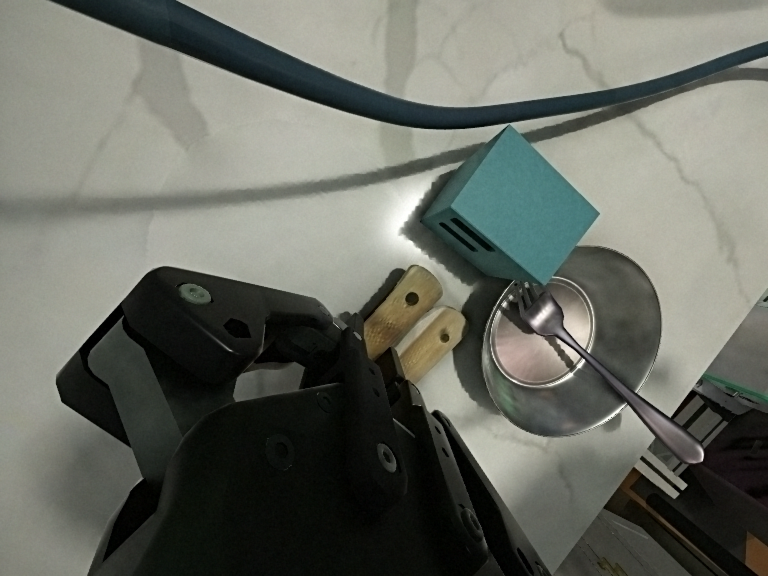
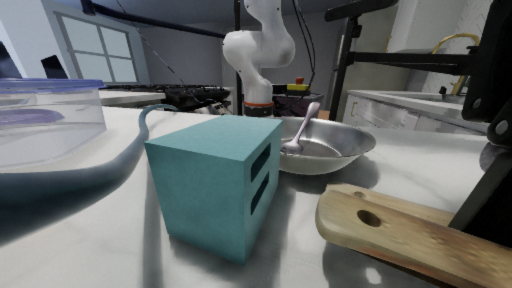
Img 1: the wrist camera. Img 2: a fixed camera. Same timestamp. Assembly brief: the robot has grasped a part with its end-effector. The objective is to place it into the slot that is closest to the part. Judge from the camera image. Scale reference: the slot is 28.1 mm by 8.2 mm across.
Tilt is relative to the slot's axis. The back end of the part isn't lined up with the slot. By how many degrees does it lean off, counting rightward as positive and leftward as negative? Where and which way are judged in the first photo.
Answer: -8°

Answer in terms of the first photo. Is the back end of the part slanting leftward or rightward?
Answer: It slants leftward.

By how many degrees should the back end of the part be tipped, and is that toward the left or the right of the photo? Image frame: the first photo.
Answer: 8°, toward the right.

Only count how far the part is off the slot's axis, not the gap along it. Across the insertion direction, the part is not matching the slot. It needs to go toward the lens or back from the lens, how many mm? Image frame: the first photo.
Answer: Toward the lens, 2.7 mm.

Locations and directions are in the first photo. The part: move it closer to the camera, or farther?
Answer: Closer

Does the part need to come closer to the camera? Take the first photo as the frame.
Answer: Yes.
